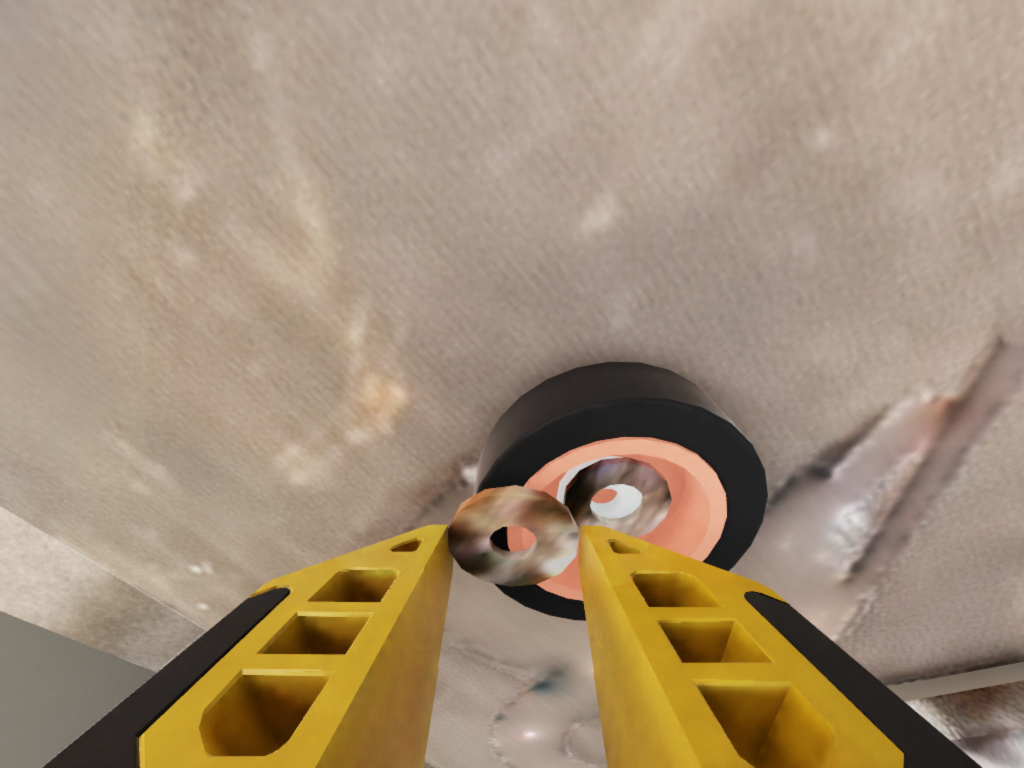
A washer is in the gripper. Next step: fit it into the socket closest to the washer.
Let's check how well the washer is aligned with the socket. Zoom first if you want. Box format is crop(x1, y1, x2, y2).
crop(240, 198, 810, 768)
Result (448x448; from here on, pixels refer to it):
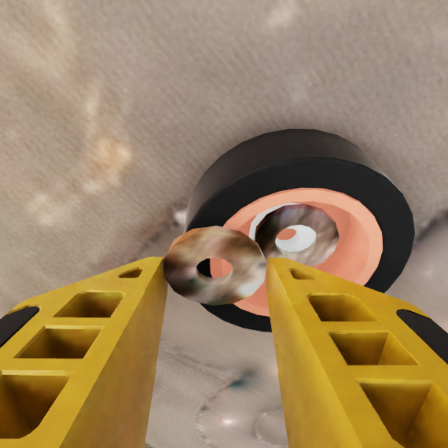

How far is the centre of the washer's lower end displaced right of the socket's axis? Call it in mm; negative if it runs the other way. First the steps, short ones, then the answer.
Leading end at (214, 264), socket at (294, 261)
Gap along the axis ≈ 2.3 mm
Pushed straight in, it lands at (214, 258)
Its miss has a component of 78.4 px left
Scale that way ≈ 3.32 px/mm
Offset = 78.4 / 3.32 = 23.6 mm
Final answer: -23.6

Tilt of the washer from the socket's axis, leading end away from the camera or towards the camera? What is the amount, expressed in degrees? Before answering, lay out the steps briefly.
If it were straight, the washer would be seen about 47° from end-on
It's seen about 48° from end-on
Its tail end leans 48 - 47 = 1° away from the camera, so its leading end points towards the camera
Final answer: 1° towards

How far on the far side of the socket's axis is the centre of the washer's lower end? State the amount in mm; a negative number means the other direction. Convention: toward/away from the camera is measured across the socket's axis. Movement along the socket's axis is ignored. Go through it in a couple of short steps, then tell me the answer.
Leading end at (214, 264), socket at (294, 261)
Gap along the axis ≈ 2.3 mm
Pushed straight in, it lands at (214, 258)
Its miss has a component of 10.1 px towards the camera
Scale that way ≈ 2.42 px/mm
Offset = 10.1 / 2.42 = 4.2 mm
Final answer: -4.2

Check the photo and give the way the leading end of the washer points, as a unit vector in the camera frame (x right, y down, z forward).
[0.01, -0.44, 0.90]
